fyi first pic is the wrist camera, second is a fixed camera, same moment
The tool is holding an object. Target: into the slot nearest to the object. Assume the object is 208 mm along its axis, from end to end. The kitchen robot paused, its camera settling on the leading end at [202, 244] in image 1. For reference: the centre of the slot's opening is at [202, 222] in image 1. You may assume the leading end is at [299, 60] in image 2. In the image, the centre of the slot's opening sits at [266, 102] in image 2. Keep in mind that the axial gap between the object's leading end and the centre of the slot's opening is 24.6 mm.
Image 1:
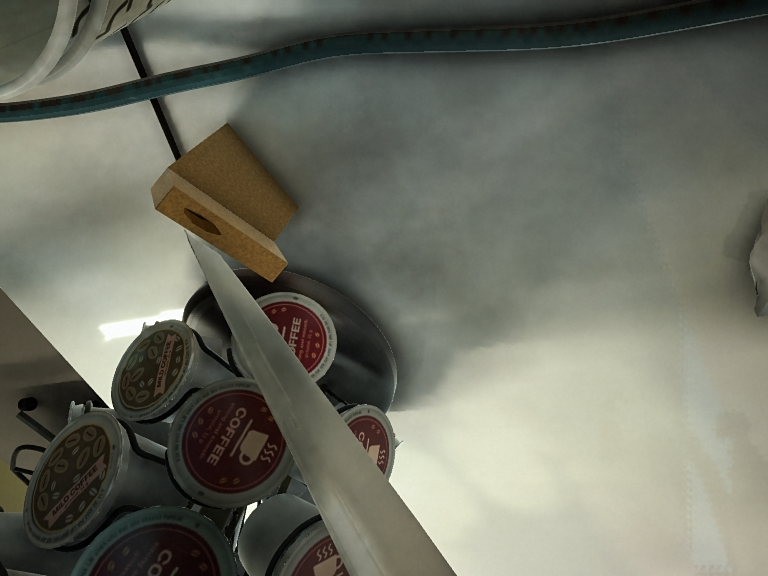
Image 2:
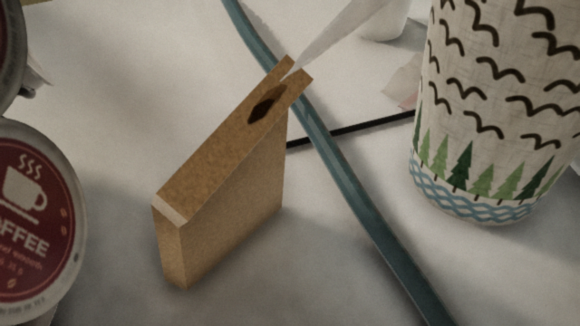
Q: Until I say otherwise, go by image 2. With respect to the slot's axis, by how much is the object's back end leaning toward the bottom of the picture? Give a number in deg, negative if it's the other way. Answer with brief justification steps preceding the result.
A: Leading end at [299, 60]
20 mm back along its center line: [334, 29]
If it were straight, that would be at [330, 25]
The difference has a component of 3.9 px toward the bottom of the picture
At about 4.32 px/mm, that's 3.9 / 4.32 = 0.9 mm
Its back end leans asin(0.9 / 20) = 3° that way, so its leading end points toward the top of the picture
So: 3

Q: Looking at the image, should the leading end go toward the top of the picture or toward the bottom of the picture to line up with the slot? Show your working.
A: Leading end at [299, 60], slot at [266, 102]
Gap along the axis ≈ 24.6 mm
Pushed straight in, it lands at [272, 92]
Its miss has a component of 11.0 px toward the top of the picture
Scale that way ≈ 3.22 px/mm
Offset = 11.0 / 3.22 = 3.4 mm
So: Down

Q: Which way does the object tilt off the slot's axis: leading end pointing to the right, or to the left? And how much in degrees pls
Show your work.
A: Leading end at [299, 60]
20 mm back along its center line: [334, 29]
If it were straight, that would be at [330, 25]
The difference has a component of 4.6 px to the right
At about 4.37 px/mm, that's 4.6 / 4.37 = 1.1 mm
Its back end leans asin(1.1 / 20) = 3° that way, so its leading end points to the left
So: Left, 3°
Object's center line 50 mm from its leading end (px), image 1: [236, 305]
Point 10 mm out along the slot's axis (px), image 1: [206, 232]
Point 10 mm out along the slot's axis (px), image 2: [276, 91]
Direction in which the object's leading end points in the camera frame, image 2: [-0.36, 0.14, 0.92]
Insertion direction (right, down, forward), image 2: [-0.31, 0.19, 0.93]
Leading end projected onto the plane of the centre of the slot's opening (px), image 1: [192, 219]
